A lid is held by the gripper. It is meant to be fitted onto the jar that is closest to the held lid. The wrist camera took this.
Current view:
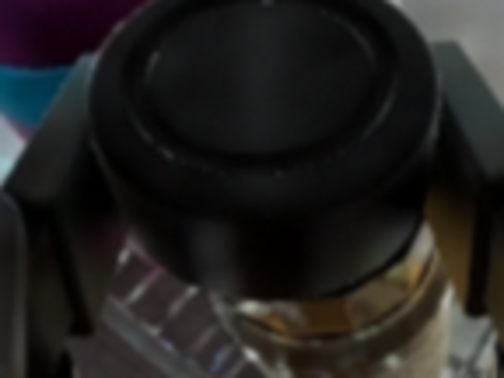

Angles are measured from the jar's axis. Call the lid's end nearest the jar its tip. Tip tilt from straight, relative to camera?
3° toward the camera.
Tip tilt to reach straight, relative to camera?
3° away from the camera.
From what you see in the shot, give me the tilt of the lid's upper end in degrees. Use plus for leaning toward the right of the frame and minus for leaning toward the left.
7°
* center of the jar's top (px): [303, 186]
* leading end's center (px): [272, 165]
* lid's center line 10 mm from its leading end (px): [266, 119]
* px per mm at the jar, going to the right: 6.8
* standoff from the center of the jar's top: 7.0 mm
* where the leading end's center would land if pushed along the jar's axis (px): [281, 190]
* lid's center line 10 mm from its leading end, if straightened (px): [258, 124]
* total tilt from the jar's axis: 7°
